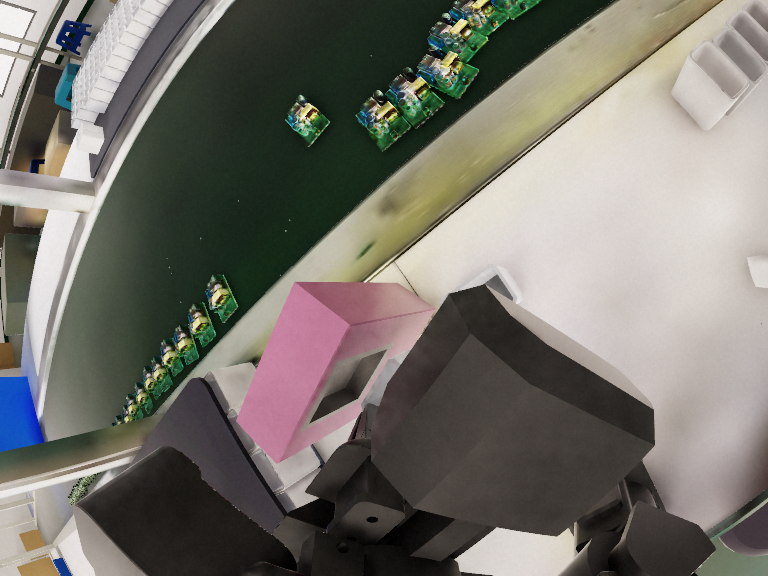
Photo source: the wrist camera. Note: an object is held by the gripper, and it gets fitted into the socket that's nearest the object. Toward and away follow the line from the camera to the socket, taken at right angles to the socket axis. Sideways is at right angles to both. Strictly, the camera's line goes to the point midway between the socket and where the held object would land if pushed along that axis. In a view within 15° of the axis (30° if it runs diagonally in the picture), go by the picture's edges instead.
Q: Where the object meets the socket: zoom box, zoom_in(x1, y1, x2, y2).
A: zoom_in(260, 220, 470, 430)
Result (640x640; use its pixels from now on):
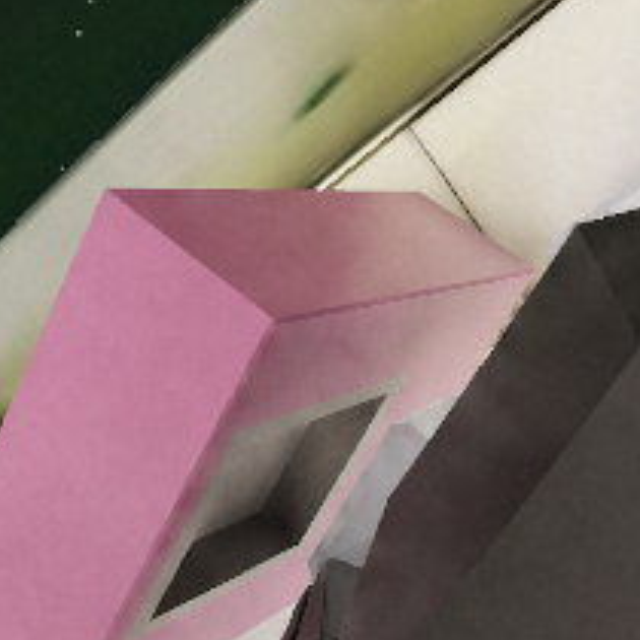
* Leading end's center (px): (429, 452)
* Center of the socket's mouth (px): (276, 501)
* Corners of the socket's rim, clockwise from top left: (244, 444), (388, 392), (299, 543), (148, 621)
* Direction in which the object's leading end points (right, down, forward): [-0.71, -0.58, 0.41]
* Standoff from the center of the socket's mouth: 14.8 mm
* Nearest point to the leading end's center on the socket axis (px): (342, 555)
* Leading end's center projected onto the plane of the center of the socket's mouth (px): (362, 402)
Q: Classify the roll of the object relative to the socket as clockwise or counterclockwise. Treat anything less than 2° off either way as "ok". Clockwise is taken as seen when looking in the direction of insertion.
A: Counterclockwise
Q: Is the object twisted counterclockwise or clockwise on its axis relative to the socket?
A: Counterclockwise
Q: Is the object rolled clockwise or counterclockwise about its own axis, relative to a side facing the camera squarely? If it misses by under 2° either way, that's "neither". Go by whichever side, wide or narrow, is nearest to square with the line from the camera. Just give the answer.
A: Counterclockwise
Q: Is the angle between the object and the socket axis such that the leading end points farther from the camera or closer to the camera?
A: Farther
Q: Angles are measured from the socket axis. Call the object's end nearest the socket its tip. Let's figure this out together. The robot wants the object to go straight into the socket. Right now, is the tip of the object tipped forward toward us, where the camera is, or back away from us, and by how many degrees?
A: Back away from us, 2 degrees.
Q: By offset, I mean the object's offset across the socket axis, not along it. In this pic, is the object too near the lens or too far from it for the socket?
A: Too far
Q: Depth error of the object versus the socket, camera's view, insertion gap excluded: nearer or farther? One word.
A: farther
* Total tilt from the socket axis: 5°
